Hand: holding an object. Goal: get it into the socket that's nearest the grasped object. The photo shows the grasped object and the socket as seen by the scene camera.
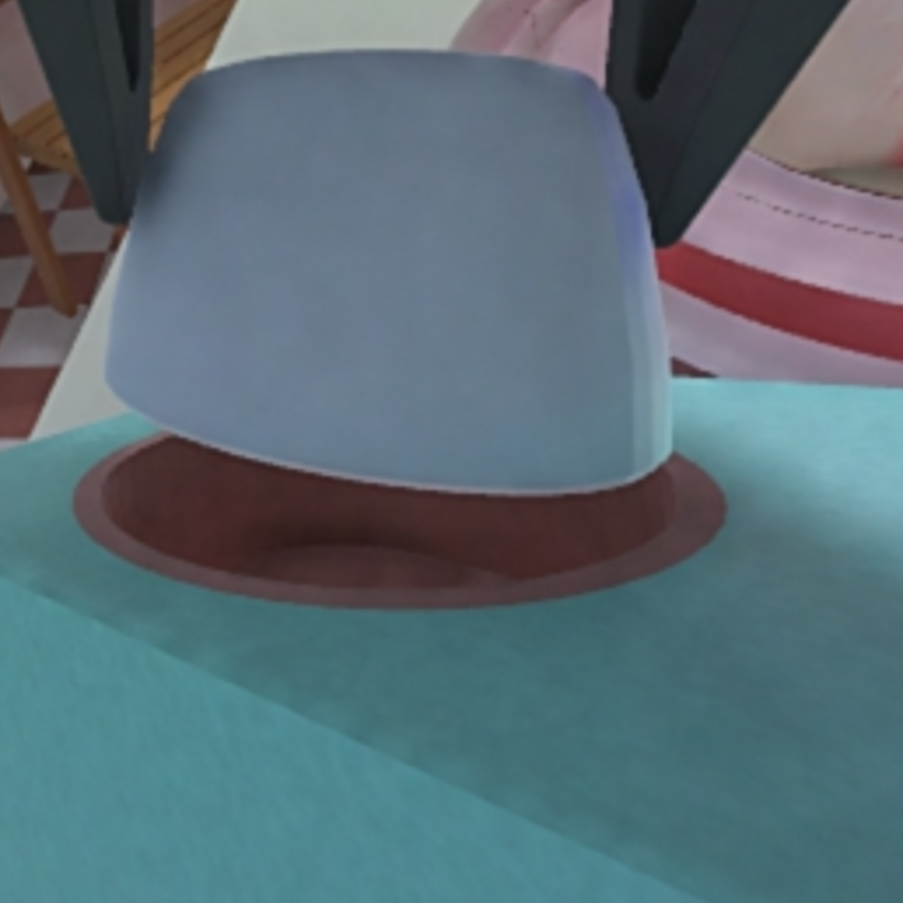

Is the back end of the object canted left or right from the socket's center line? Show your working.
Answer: Leading end at [355, 401]
30 mm back along its center line: [368, 158]
If it were straight, that would be at [325, 160]
The difference has a component of 42.9 px right
At about 8.38 px/mm, that's 42.9 / 8.38 = 5.1 mm
Its back end leans asin(5.1 / 30) = 10° that way, so its leading end points left
So: right

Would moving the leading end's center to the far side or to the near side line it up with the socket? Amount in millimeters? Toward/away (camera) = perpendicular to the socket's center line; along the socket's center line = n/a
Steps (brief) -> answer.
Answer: Leading end at [355, 401], socket at [358, 462]
Gap along the axis ≈ 7.5 mm
Pushed straight in, it lands at [363, 463]
Its miss has a component of 0.4 px to the near side
Scale that way ≈ 2.44 px/mm
Offset = 0.4 / 2.44 = 0.2 mm
So: 0.2 mm to the far side

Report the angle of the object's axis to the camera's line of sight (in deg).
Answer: 78

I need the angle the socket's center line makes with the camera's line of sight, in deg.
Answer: 73

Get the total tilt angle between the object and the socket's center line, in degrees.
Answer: 10
